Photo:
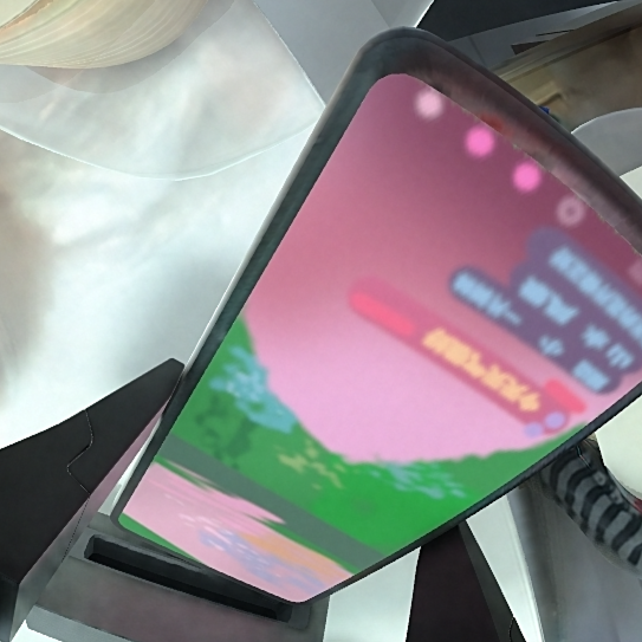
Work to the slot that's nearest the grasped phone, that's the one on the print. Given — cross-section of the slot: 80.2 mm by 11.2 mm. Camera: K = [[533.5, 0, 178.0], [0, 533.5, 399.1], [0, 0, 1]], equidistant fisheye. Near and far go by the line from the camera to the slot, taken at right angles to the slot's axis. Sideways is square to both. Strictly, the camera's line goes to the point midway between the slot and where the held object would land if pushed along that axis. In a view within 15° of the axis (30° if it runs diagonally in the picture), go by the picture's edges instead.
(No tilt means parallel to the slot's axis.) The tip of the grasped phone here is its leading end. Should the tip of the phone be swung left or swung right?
It should be swung right.
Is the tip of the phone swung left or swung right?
It's swung left.
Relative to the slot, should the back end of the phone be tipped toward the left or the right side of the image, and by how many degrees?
Toward the left side, 9 degrees
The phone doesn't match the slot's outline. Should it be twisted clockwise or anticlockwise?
anticlockwise
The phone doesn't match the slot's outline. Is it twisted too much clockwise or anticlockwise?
clockwise
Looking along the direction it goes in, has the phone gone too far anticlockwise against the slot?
No
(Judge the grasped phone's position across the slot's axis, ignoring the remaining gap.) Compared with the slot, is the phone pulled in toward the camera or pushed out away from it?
Pushed out
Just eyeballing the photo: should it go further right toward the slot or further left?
It should go further left.
